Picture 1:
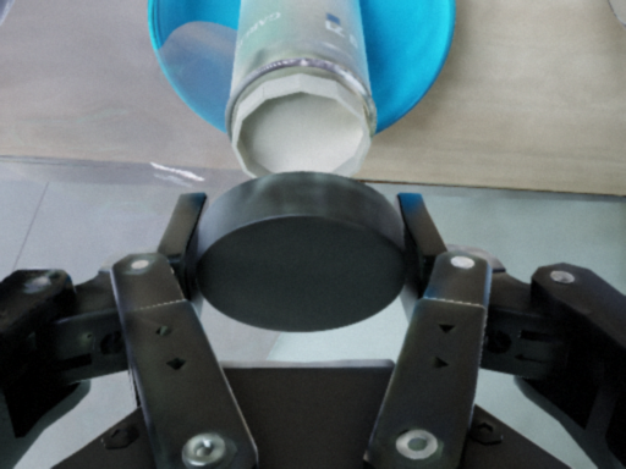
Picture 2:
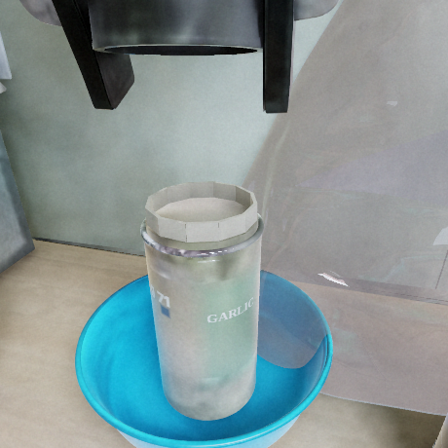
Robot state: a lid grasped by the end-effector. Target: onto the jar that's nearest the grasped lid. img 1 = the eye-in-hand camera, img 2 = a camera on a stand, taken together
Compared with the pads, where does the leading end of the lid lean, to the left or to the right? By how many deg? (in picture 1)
Left, 1 deg

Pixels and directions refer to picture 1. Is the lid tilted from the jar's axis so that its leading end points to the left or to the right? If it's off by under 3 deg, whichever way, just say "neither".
neither

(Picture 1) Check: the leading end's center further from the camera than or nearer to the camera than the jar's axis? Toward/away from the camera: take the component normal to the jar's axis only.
Nearer

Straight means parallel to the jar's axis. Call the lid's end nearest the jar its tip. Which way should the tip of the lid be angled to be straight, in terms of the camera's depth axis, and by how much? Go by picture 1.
Away from the camera, 4°

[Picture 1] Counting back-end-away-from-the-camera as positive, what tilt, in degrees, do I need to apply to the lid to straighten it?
-4 degrees

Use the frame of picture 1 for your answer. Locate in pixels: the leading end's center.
[301, 240]

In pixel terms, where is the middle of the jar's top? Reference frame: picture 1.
[301, 145]

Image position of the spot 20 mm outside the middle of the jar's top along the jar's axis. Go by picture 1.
[301, 189]

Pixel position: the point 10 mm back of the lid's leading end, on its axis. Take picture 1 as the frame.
[301, 273]

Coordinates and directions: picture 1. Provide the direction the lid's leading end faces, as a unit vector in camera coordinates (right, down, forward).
[-0.03, -0.79, 0.61]

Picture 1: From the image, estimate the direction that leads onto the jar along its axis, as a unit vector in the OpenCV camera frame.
[-0.02, -0.74, 0.67]

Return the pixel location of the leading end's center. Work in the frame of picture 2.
[182, 51]

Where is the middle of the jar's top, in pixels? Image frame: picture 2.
[201, 199]

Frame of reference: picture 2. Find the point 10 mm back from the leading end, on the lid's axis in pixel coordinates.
[180, 12]

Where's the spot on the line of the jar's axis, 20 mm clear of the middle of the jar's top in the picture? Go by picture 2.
[199, 149]

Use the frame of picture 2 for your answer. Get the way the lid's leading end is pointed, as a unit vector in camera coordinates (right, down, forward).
[0.00, 0.92, 0.39]

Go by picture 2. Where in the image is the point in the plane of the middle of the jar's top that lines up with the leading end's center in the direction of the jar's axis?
[192, 214]

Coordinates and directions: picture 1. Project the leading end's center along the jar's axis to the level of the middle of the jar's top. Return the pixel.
[300, 109]
